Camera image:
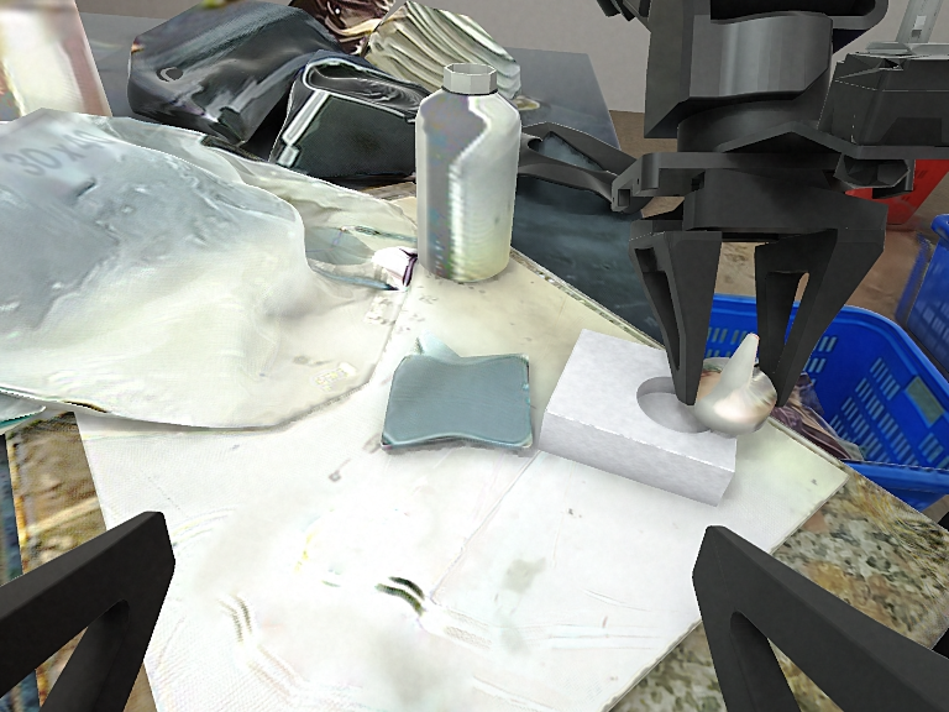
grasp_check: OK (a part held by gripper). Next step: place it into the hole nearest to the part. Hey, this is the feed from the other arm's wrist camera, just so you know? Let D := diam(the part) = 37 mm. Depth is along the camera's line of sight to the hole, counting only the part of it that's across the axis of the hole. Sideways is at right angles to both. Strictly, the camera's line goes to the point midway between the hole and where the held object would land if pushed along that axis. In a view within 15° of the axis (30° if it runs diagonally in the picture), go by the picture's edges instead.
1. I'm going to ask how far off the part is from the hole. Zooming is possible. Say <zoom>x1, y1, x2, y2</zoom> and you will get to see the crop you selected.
<zoom>560, 190, 890, 520</zoom>
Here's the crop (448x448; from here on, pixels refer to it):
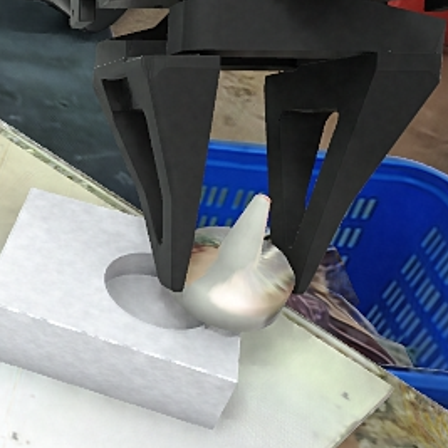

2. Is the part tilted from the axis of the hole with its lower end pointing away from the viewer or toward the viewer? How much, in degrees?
Away, 5 degrees

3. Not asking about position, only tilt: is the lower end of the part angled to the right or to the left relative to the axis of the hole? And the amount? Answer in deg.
Right, 1 degree

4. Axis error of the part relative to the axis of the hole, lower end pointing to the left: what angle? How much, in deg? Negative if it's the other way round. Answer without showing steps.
-1
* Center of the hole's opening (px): (160,289)
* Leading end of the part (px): (222,291)
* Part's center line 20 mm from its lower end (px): (241,248)
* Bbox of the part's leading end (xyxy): [166, 253, 281, 333]
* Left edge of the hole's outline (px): (106,267)
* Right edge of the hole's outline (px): (217,311)
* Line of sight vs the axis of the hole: 51 degrees
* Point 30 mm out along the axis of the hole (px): (186,221)
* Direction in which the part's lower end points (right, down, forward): [0.00, 0.74, 0.67]
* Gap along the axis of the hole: 3.9 mm
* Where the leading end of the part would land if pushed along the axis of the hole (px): (219,299)
